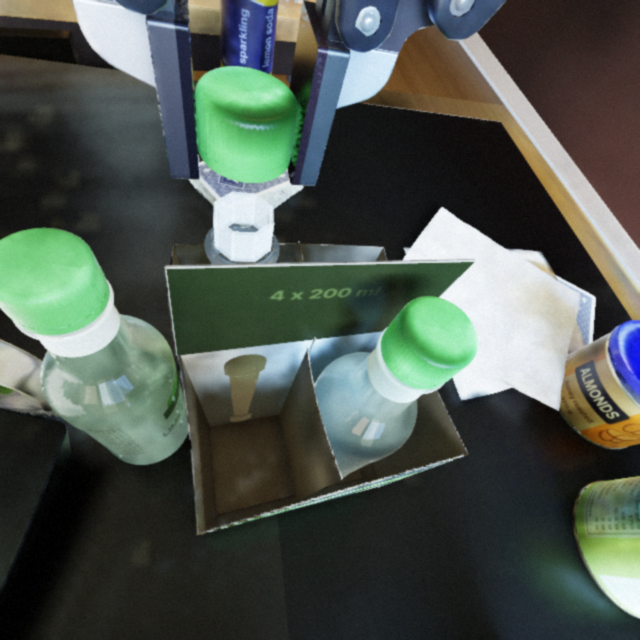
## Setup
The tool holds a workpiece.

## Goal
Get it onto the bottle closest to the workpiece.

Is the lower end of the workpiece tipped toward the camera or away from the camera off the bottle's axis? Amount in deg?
away, 1°

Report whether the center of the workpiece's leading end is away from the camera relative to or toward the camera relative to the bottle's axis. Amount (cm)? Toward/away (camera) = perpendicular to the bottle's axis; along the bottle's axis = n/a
away, 0.42 cm

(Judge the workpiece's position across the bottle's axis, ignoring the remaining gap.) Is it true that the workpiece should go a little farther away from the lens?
No

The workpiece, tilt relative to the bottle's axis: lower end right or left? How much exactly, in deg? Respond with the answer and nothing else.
0°

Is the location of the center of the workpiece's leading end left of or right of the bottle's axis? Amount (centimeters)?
left, 0.06 cm

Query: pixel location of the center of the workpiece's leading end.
(245, 152)

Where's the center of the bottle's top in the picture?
(244, 212)

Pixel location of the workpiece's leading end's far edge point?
(246, 125)

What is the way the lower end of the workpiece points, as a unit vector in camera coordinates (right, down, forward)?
[-0.22, 0.49, 0.84]

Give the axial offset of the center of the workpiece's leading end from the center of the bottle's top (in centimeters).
1.91 cm

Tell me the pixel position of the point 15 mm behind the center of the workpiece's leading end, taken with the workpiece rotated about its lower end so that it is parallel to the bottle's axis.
(247, 99)

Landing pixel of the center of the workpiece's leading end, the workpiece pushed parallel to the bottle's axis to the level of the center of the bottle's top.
(243, 203)

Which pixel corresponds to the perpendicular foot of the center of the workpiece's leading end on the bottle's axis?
(246, 162)

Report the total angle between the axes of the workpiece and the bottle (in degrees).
1°
